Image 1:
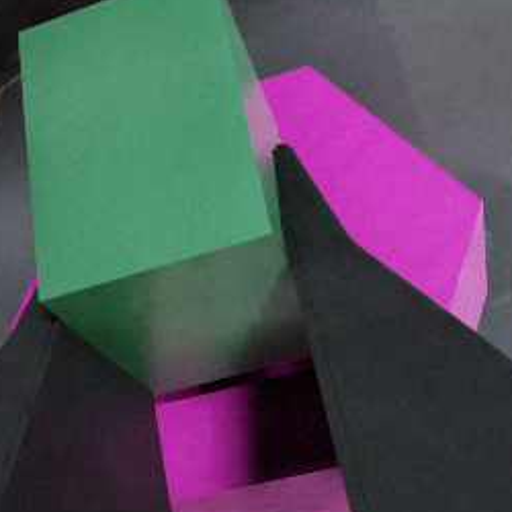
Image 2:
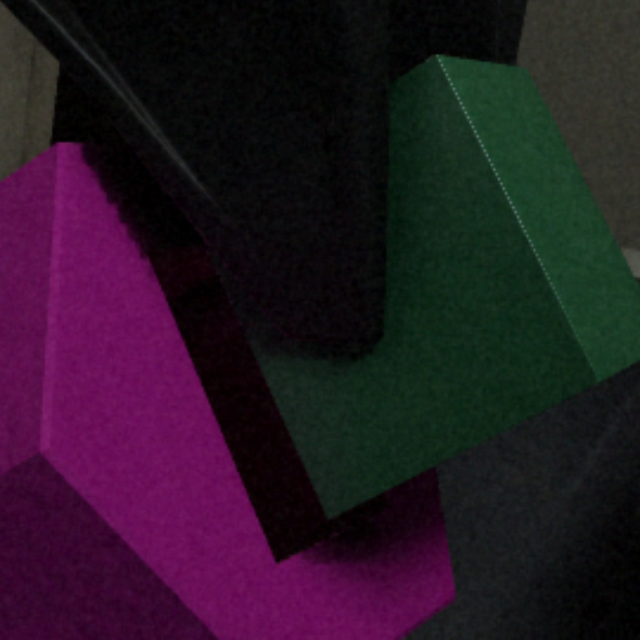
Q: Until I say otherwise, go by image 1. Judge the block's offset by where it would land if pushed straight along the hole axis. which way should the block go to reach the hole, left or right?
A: left
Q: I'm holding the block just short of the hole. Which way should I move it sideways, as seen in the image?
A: Left.
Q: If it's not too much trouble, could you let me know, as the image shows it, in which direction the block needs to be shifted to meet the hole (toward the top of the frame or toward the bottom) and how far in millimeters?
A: Toward the top of the frame, 1.6 mm
